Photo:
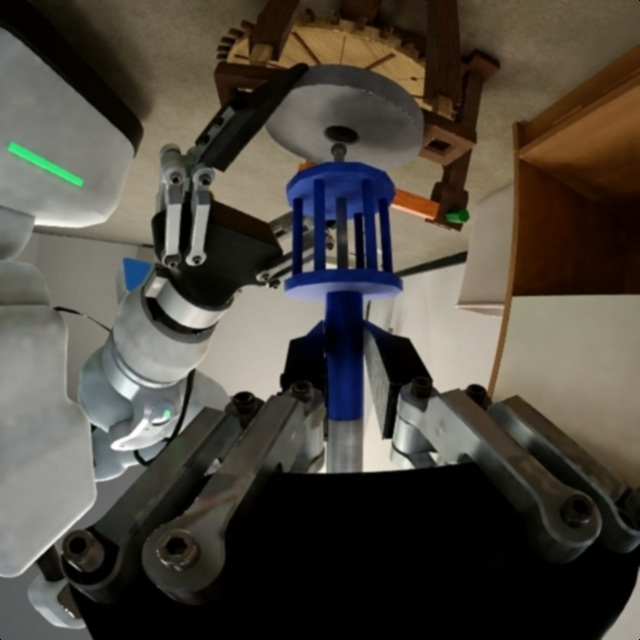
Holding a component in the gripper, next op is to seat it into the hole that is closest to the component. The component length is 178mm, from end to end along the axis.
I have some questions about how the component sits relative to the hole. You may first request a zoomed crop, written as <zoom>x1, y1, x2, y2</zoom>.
<zoom>280, 90, 380, 190</zoom>
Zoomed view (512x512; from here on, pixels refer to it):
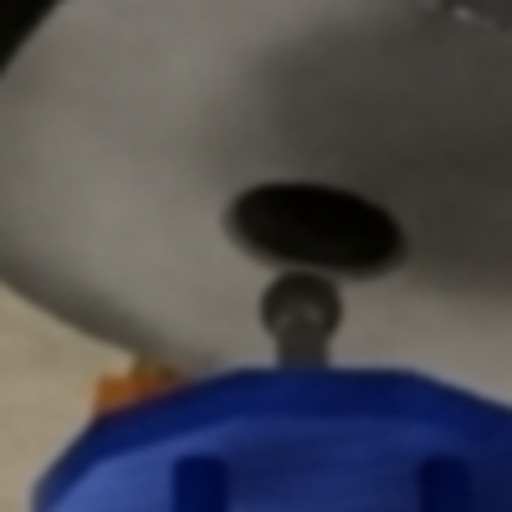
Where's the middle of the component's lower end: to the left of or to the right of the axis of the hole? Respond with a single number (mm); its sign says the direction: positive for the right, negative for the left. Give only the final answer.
0
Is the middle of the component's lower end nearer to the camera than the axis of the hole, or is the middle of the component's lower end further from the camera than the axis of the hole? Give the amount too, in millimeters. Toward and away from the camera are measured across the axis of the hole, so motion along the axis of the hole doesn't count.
0 mm
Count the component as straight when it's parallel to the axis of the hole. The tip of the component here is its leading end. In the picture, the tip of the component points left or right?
left
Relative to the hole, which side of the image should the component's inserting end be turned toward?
Right
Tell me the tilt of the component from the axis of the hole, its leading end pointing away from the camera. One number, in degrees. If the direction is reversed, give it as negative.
8
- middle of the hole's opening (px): [314, 234]
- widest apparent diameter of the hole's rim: 178 px
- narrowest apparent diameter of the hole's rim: 88 px
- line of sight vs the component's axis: 53°
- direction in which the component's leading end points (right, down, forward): [-0.01, -1.00, 0.08]
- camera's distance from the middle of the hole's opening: 16.5 cm
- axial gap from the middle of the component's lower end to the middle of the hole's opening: 5 mm
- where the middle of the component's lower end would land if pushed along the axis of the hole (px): [309, 234]
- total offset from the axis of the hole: 1 mm
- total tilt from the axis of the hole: 14°
